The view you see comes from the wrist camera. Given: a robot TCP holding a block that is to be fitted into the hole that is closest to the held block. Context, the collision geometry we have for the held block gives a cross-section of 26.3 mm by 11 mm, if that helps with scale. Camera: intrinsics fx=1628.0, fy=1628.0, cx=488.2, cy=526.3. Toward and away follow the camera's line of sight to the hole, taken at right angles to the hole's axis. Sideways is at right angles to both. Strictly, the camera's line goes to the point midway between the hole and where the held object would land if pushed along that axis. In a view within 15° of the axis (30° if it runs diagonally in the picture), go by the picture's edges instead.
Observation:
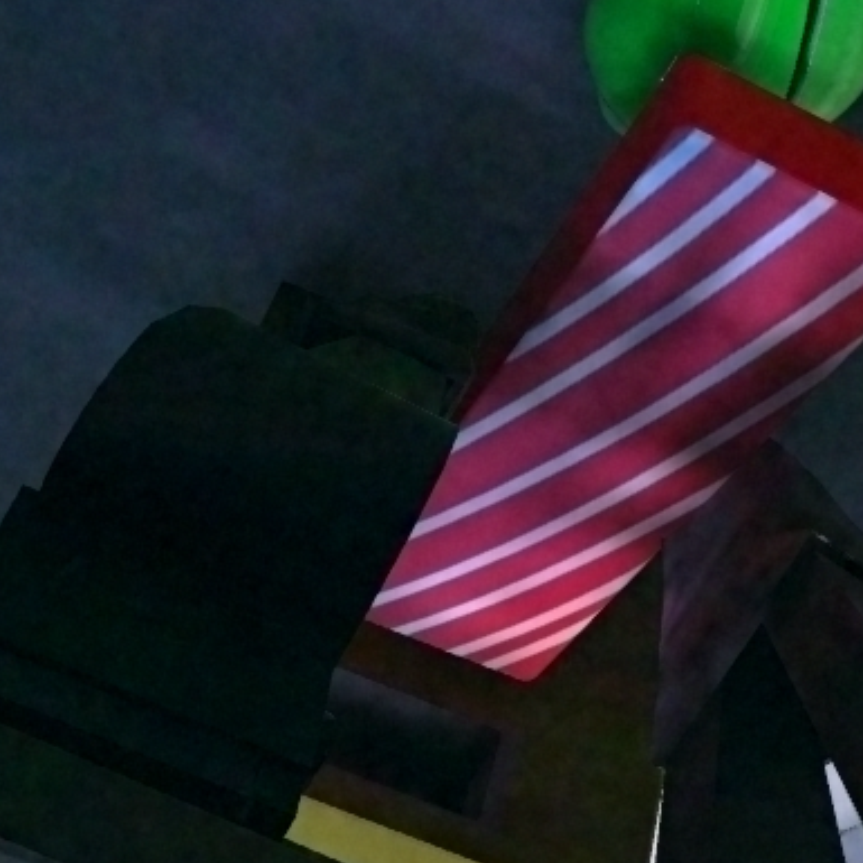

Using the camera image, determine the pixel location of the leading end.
(436, 609)
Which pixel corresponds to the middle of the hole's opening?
(379, 732)
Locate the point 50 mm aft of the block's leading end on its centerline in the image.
(654, 346)
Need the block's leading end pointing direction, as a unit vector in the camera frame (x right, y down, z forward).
[-0.44, 0.54, 0.72]
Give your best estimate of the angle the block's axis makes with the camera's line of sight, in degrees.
41°
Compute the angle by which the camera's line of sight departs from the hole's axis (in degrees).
36°
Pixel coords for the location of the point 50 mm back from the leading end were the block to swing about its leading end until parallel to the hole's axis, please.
(595, 307)
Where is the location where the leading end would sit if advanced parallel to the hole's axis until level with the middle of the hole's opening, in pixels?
(403, 672)
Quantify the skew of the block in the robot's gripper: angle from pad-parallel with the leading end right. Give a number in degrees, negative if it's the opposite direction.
0
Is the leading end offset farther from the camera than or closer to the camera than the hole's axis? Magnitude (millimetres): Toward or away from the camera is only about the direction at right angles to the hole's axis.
farther, 10 mm
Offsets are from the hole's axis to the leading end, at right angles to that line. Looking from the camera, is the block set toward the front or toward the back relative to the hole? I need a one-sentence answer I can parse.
It is set toward the back.
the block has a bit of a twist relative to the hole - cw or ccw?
ccw
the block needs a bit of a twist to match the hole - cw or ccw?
cw
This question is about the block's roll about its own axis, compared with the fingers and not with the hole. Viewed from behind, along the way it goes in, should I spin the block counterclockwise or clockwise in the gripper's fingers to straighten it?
clockwise
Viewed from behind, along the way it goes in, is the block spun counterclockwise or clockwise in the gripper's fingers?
counterclockwise
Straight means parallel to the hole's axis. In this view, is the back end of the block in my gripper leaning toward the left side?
No
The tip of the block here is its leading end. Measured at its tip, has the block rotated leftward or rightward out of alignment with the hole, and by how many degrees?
Leftward, 8°
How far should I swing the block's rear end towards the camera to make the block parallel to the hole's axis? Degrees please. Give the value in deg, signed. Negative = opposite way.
0
